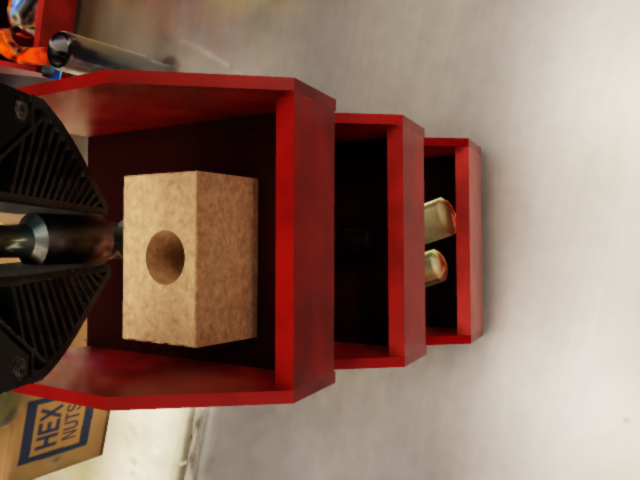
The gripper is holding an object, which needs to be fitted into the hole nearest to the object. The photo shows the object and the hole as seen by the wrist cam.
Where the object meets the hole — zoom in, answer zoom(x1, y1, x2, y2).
zoom(10, 90, 310, 390)
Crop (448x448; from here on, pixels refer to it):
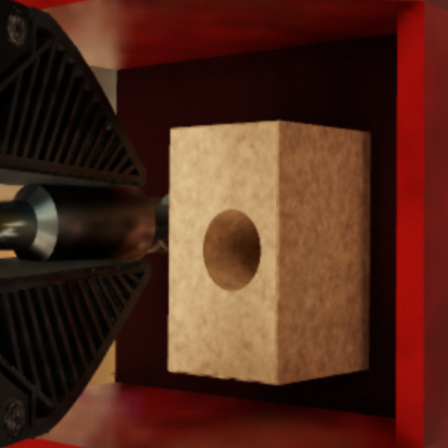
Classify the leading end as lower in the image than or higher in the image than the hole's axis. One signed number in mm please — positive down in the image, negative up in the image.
-5.7
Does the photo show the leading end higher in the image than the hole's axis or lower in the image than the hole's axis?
Higher
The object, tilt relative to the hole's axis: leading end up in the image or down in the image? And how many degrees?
1° up
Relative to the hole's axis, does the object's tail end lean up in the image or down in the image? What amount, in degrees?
1° down
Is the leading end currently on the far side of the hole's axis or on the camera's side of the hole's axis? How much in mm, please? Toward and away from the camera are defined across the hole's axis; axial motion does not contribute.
2.7 mm to the camera's side
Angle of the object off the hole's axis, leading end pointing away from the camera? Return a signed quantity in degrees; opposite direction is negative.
0
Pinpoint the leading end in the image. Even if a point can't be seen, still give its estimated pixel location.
[130, 223]
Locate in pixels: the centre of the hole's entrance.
[231, 250]
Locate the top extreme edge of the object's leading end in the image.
[129, 186]
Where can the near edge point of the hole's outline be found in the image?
[261, 250]
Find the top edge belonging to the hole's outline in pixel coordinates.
[231, 209]
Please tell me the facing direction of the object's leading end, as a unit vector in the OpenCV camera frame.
[0.54, -0.01, 0.84]
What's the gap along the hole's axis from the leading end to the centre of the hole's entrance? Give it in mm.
29.7 mm
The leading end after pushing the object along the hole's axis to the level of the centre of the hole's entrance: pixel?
[239, 224]
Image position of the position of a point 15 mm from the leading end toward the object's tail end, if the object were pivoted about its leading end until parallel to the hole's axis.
[64, 223]
